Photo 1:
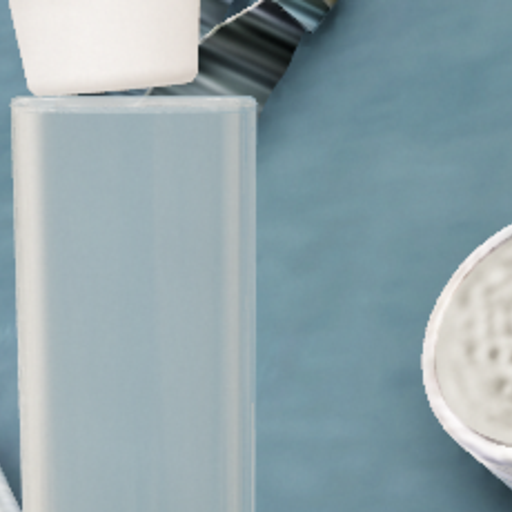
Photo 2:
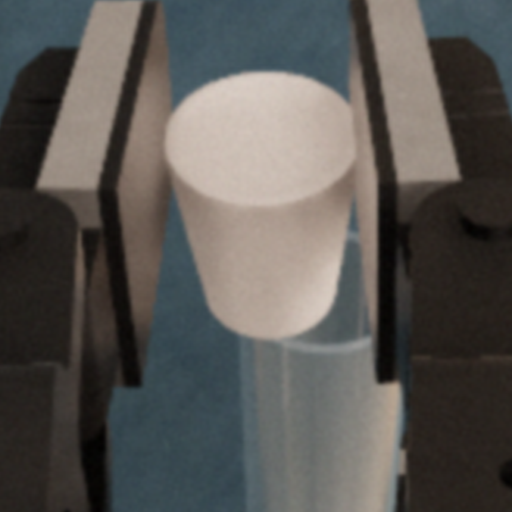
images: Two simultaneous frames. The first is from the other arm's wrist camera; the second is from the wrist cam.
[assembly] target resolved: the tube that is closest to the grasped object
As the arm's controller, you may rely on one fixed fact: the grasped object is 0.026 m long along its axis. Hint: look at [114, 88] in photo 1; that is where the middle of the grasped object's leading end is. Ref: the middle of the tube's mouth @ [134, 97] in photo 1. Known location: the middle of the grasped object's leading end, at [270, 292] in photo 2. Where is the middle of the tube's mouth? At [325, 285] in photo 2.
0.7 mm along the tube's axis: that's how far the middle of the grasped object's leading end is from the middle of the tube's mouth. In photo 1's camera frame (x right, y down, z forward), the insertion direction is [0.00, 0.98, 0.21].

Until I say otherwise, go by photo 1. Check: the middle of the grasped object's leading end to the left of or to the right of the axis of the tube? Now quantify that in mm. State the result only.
1.7 mm left

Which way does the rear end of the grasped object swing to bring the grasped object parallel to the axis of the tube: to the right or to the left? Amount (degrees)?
5 degrees right

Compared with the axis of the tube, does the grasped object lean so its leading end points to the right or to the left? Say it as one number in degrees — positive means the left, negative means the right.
-5

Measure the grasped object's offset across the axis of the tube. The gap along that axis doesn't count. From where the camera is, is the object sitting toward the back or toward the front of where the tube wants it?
back

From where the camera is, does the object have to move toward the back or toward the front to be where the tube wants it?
front
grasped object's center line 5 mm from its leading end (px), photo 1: [108, 31]
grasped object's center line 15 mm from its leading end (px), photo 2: [266, 206]
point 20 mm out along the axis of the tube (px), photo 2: [327, 157]
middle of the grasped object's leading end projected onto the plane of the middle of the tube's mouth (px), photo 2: [270, 296]
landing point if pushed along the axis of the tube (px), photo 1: [114, 96]
